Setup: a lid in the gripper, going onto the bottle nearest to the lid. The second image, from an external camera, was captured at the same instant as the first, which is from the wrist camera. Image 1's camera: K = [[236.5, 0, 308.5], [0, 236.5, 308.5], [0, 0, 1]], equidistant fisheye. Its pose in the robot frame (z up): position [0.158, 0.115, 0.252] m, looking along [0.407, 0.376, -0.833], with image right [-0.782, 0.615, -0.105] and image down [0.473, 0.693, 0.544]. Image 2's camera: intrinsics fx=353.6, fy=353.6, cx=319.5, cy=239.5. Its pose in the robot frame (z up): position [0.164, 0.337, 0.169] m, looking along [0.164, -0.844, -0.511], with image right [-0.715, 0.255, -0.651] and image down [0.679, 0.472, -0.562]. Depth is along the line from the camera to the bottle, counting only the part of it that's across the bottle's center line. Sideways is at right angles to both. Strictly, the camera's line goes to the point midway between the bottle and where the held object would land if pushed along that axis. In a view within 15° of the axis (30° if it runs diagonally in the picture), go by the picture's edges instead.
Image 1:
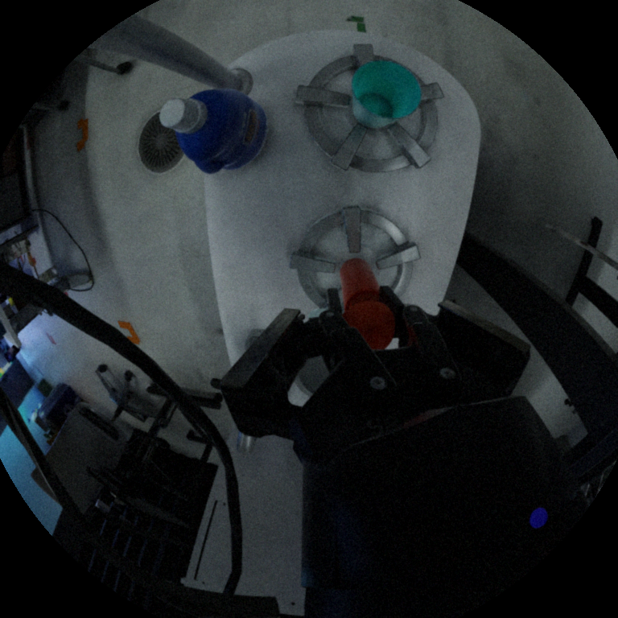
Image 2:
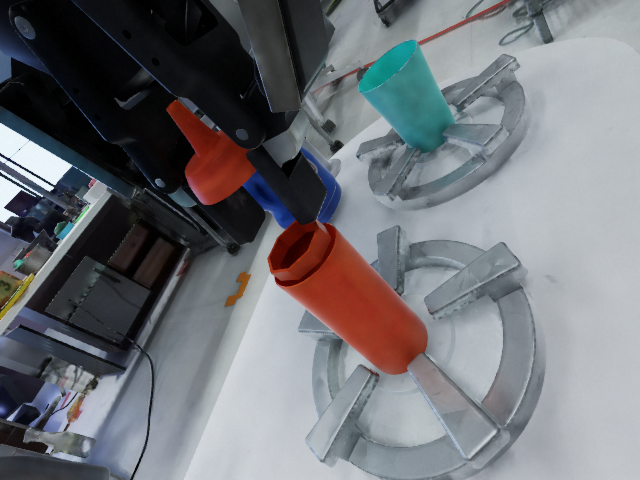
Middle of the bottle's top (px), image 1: (367, 314)
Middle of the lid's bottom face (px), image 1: (366, 325)
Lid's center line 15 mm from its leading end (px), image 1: (371, 340)
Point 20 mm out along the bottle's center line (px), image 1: (370, 330)
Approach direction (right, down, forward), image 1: [0.10, -0.54, 0.83]
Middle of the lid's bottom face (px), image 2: (234, 172)
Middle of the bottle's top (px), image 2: (292, 243)
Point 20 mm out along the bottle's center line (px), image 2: (256, 214)
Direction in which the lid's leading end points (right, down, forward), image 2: [0.58, 0.58, 0.57]
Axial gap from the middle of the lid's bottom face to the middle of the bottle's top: 33.3 mm
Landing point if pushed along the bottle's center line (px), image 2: (292, 221)
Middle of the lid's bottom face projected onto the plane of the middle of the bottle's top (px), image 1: (361, 297)

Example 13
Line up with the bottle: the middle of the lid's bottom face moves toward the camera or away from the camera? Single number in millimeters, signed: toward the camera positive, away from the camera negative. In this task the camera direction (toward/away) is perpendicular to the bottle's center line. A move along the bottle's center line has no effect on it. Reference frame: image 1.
-15.4

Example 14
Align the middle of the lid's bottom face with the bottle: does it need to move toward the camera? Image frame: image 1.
No

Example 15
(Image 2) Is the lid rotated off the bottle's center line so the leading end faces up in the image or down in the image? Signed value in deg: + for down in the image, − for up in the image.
+4

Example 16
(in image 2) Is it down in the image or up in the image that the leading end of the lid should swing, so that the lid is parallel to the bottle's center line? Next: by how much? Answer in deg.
Up, 4°

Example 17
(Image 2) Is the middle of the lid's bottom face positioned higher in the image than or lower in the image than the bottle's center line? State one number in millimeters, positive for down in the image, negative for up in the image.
-7.5

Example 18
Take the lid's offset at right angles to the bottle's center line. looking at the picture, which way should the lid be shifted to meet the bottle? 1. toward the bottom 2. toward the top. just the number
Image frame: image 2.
1
